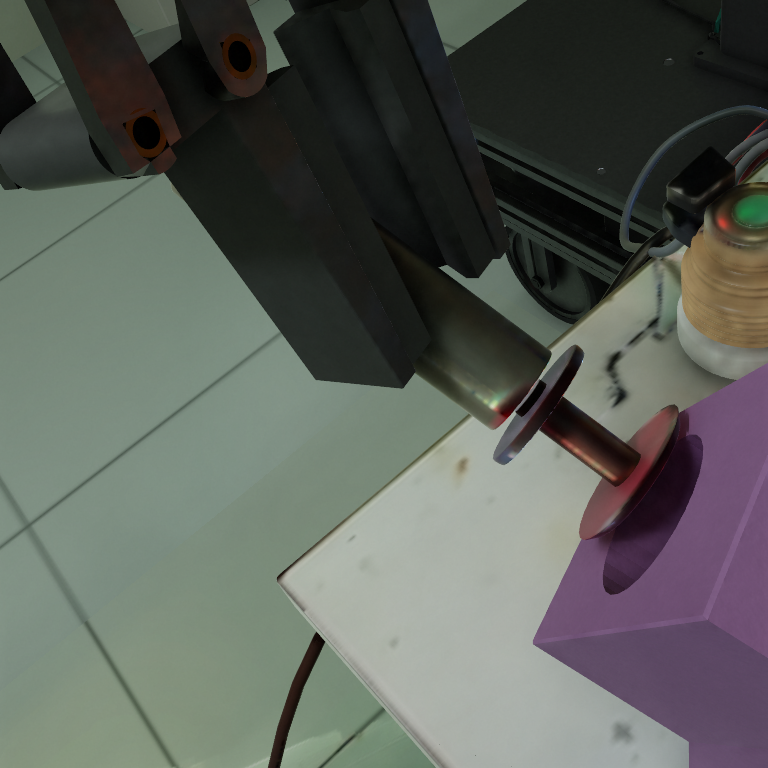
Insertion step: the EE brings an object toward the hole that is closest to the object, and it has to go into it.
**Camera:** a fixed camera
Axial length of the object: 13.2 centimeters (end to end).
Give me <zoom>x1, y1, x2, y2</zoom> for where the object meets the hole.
<zoom>308, 240, 768, 700</zoom>
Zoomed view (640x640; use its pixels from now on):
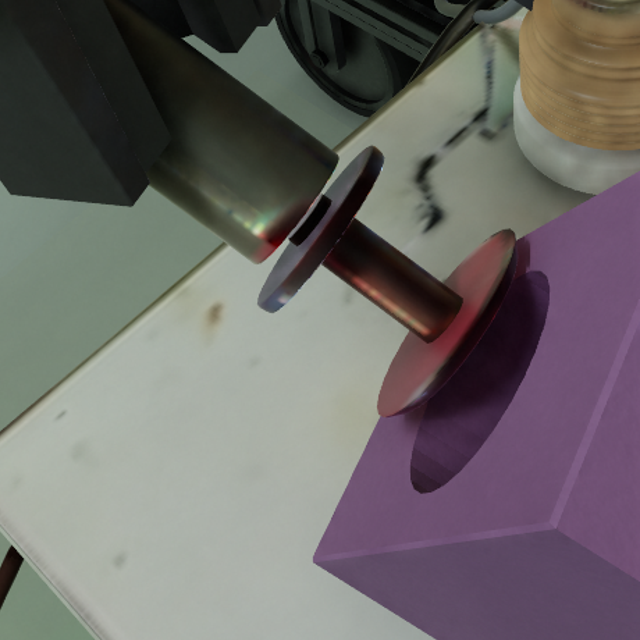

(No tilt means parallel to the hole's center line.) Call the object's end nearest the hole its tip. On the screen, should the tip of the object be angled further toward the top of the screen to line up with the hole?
Yes

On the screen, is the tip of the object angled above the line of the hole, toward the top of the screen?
No

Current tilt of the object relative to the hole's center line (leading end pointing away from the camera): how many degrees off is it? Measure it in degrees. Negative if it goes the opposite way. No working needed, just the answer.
-1.6

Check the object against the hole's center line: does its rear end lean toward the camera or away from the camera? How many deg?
Away, 1.6 degrees

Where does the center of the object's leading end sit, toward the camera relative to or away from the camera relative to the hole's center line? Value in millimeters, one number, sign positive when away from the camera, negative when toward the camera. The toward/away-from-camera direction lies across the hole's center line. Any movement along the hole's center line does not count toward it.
12.6

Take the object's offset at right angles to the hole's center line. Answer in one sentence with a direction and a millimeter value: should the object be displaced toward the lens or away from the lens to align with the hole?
It should be displaced 12.6 mm toward the lens.
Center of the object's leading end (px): (457,330)
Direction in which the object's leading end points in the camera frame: [0.80, 0.60, -0.02]
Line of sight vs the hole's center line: 71.6 degrees
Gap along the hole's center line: 2.0 mm
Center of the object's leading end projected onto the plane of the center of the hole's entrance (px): (469,337)
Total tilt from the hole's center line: 4.9 degrees
